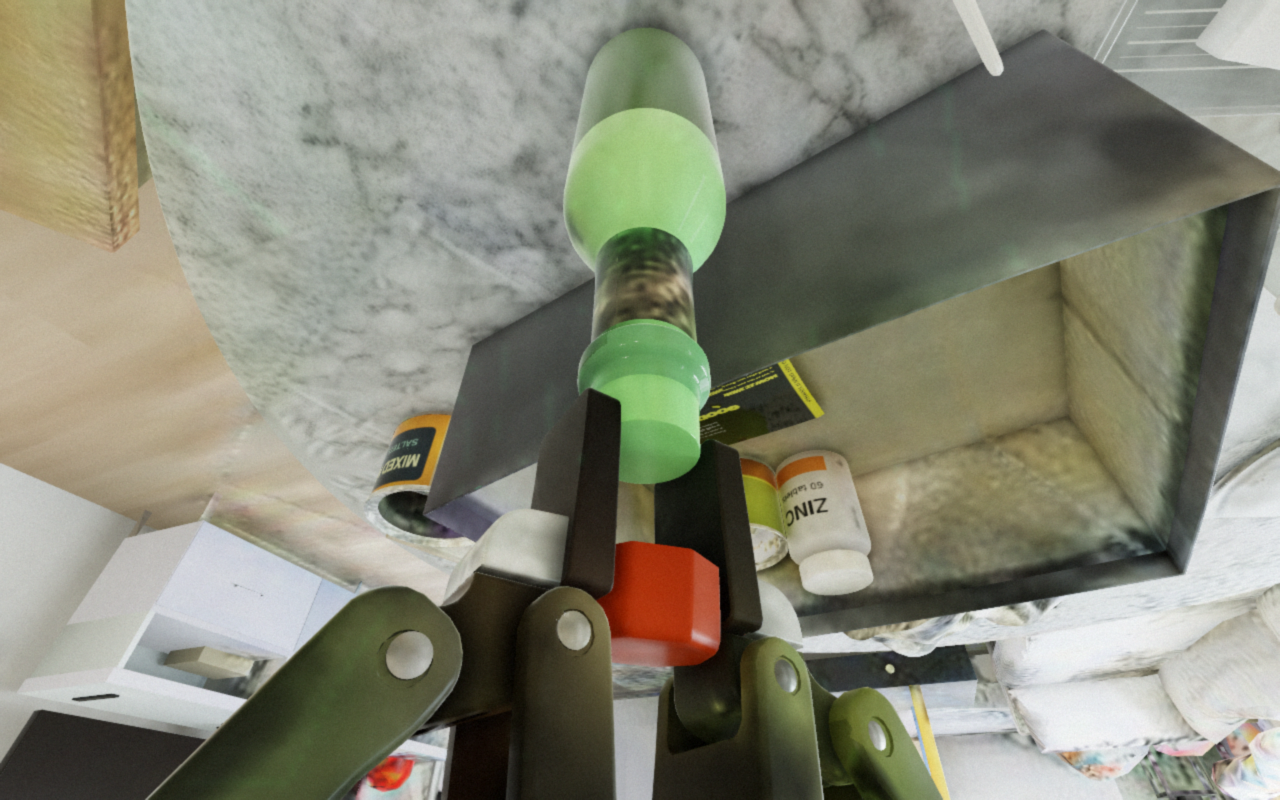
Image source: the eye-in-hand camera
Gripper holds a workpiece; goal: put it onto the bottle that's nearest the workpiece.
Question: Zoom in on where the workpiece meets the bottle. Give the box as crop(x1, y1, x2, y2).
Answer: crop(470, 290, 840, 660)
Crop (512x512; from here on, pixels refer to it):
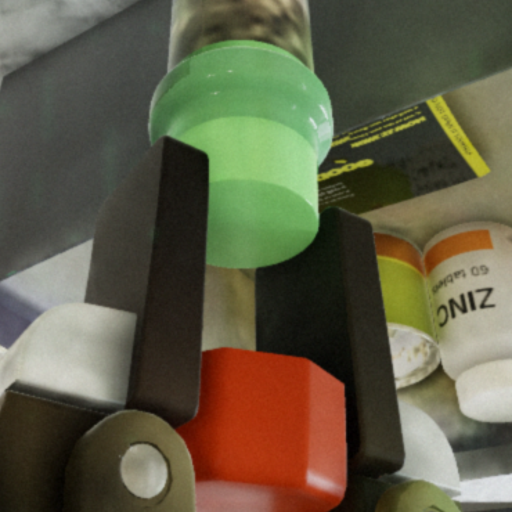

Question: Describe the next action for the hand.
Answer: Swing the workpiece's tail end 3° right and 5° to the near side, pivoting on its leading end. Move the workpiece 1 mm left and 3 mm to the near side. Then push it straight on.
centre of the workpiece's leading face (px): (244, 384)
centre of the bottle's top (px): (240, 227)
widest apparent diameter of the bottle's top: 155 px
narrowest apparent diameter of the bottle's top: 91 px
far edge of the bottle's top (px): (241, 269)
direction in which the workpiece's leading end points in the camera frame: [0.06, -0.81, 0.59]
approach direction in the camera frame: [0.01, -0.76, 0.65]
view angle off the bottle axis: 55°
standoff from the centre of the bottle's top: 22 mm
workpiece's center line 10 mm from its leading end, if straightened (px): (245, 468)
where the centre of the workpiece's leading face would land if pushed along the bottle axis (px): (244, 239)
